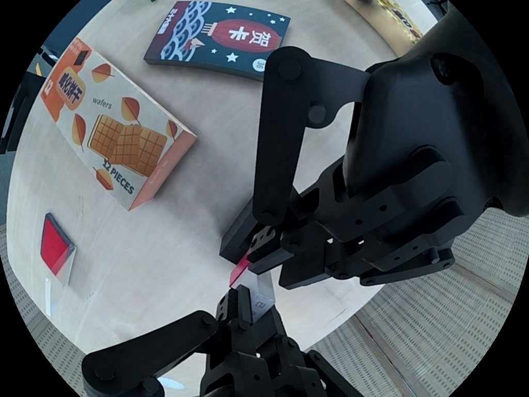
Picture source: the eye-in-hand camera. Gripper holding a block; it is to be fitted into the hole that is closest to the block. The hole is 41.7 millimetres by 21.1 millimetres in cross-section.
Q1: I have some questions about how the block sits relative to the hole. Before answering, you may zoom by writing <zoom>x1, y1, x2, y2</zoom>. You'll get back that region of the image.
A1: <zoom>190, 170, 340, 320</zoom>
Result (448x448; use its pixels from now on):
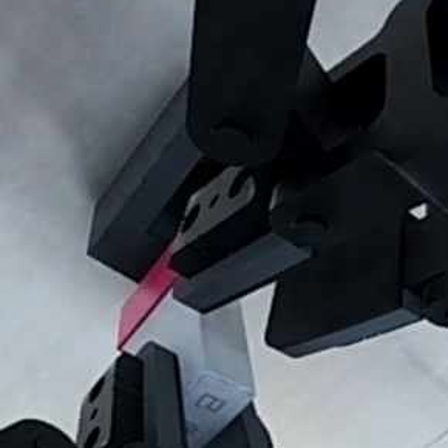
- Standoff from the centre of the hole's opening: 5 mm
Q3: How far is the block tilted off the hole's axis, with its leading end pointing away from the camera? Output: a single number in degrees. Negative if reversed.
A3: +1
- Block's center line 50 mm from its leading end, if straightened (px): (191, 387)
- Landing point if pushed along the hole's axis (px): (175, 272)
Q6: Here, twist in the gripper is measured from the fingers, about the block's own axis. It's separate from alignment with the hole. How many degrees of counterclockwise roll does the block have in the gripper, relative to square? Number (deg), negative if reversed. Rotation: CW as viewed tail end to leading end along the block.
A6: 0
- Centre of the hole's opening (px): (211, 198)
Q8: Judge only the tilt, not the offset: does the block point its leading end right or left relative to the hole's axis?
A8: Right
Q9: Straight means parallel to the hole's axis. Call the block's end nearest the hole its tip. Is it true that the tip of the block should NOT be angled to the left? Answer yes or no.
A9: no
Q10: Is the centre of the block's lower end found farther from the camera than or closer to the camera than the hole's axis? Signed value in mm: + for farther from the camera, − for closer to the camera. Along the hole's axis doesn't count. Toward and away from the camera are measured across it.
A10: +23
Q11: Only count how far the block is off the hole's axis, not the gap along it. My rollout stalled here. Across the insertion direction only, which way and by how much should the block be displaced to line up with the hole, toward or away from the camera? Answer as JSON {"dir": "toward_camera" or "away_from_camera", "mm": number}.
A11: {"dir": "toward_camera", "mm": 23}
